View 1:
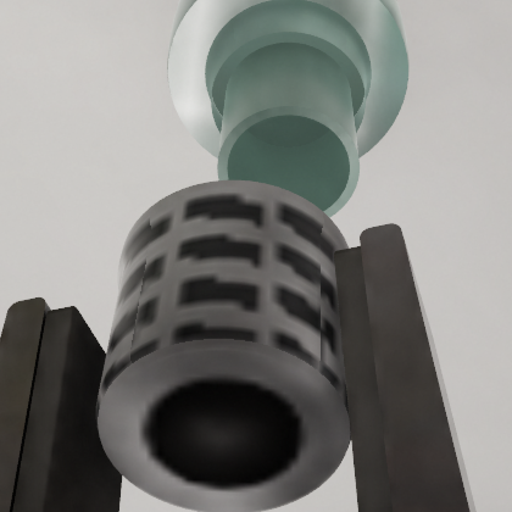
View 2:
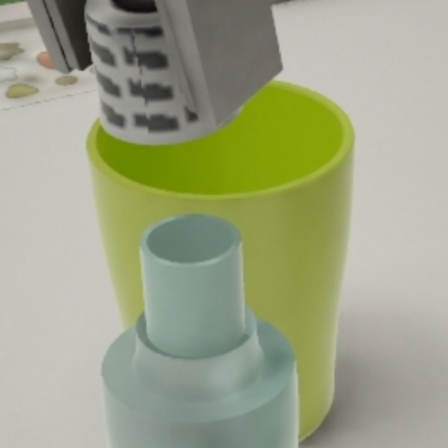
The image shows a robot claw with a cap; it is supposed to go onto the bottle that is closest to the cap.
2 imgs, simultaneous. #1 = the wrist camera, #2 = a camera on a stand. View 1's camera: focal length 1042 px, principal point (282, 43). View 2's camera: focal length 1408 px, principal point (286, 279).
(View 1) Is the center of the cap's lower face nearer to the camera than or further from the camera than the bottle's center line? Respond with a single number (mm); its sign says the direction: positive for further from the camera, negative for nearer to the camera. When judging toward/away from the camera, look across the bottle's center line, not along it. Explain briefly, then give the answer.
View 1: leading end at (236, 274), bottle at (288, 169)
View 2: leading end at (171, 108), bottle at (190, 239)
Let g be the gap along the axis, d the offset away from view 1's camera, and s the offset to the right in view 1
s ≈ -6.2 mm
In view 1 it looks 12.2 mm out along the axis: 0.52 g + 0.86 d + 0.03 s = 12.2
In view 2 it looks 25.0 mm out along the axis: 0.85 g - 0.24 d - 0.46 s = 25.0
Solving: g = 25.7 mm, d = -1.2 mm
Final answer: -1.2
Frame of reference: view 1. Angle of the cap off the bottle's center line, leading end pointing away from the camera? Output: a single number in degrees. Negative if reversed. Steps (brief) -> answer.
If it were straight, the cap would be seen about 37° from end-on
It's seen about 42° from end-on
Its back end leans 42 - 37 = 5° further from the camera, so its leading end points nearer to the camera
Final answer: -5
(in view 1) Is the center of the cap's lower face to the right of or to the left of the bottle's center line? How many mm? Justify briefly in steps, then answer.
Leading end at (236, 274), bottle at (288, 169)
Gap along the axis ≈ 25.7 mm
Pushed straight on, it lands at (244, 162)
Its miss has a component of 44.2 px to the left
Scale that way ≈ 7.14 px/mm
Offset = 44.2 / 7.14 = 6.2 mm
Final answer: Left, 6.2 mm
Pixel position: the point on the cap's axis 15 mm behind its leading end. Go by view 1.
(228, 371)
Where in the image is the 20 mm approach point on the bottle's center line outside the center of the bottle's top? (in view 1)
(289, 254)
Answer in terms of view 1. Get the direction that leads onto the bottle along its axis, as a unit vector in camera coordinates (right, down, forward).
[0.00, -0.41, 0.91]
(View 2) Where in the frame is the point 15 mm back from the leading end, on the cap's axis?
(160, 36)
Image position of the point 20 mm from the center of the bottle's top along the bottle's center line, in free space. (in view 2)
(184, 149)
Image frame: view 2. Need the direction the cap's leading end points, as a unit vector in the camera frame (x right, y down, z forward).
[0.10, 0.81, 0.57]
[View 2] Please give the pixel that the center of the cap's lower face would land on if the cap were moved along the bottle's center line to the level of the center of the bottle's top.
(179, 224)
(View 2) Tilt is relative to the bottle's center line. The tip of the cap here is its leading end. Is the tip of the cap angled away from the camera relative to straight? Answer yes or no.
yes
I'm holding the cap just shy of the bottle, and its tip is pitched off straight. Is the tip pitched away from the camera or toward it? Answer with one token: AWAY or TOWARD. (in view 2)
AWAY
